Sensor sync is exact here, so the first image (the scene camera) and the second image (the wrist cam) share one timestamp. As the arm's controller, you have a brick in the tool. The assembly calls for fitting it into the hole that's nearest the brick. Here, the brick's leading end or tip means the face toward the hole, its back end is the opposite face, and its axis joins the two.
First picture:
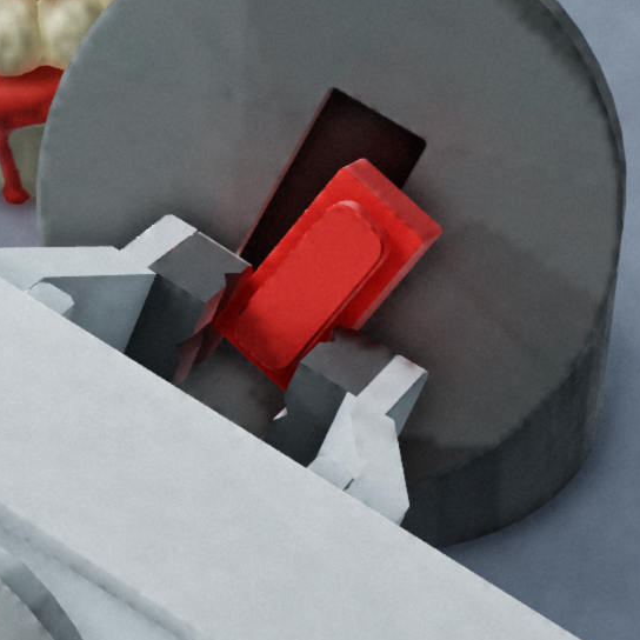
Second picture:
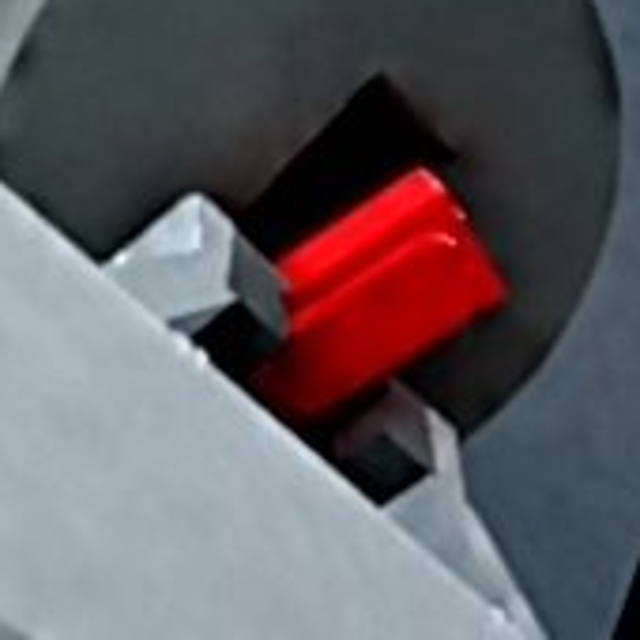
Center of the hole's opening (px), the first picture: [326, 206]
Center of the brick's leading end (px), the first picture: [337, 271]
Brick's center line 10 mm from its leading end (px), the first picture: [316, 283]
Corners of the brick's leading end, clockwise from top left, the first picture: [362, 155], [444, 229], [312, 384], [233, 311]
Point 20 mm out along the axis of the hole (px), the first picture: [307, 223]
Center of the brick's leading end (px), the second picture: [347, 286]
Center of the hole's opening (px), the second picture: [334, 204]
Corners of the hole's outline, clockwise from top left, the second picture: [381, 68], [457, 155], [288, 334], [202, 256]
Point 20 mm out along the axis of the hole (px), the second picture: [401, 255]
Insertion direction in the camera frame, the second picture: [-0.40, -0.34, 0.85]
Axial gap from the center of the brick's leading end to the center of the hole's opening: 6 mm
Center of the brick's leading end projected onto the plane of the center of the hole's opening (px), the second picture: [330, 271]
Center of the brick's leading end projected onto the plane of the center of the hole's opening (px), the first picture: [342, 265]

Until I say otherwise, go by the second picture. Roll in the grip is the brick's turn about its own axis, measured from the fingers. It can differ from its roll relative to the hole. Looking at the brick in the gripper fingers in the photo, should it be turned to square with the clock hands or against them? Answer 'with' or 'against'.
against

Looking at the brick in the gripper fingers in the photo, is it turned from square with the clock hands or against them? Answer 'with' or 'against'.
with

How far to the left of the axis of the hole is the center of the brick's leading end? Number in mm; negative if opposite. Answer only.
1

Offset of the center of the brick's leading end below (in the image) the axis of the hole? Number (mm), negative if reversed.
9

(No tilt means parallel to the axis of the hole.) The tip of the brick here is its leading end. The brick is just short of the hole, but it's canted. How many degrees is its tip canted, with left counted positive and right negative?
-10°

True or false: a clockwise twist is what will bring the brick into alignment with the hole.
False

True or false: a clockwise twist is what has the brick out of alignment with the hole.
True

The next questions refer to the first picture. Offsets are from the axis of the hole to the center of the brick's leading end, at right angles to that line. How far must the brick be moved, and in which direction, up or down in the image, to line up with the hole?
9 mm up

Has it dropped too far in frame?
Yes
